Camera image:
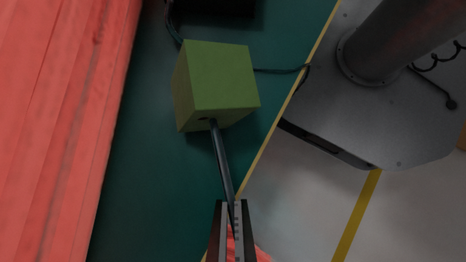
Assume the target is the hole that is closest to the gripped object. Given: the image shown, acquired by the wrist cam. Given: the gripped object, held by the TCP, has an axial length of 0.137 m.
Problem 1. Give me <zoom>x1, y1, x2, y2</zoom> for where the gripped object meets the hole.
<zoom>160, 80, 260, 180</zoom>
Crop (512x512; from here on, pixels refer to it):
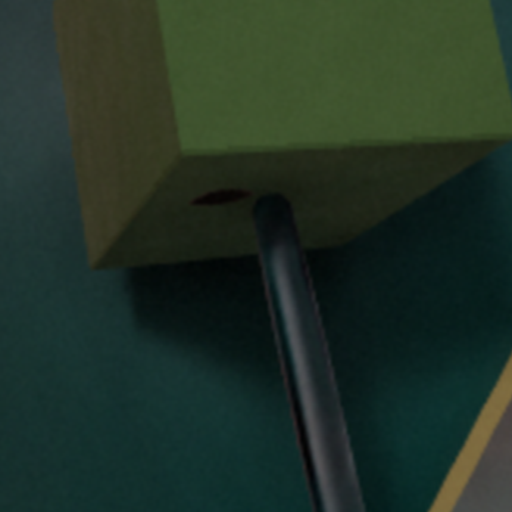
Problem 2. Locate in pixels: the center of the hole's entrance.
[221, 198]
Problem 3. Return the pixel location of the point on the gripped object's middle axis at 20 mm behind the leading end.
[301, 340]
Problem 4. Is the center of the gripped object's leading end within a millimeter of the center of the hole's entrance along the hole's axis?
yes
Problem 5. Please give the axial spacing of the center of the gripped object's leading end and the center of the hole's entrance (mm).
0.6
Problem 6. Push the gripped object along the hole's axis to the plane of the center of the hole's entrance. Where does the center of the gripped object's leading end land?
[268, 193]
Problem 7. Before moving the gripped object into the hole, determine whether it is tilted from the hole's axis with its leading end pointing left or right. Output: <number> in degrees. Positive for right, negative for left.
-2.2
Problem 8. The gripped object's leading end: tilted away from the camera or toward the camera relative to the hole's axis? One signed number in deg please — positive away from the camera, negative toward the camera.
4.1
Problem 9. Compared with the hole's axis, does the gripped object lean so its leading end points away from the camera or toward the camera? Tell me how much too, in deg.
4.1° away
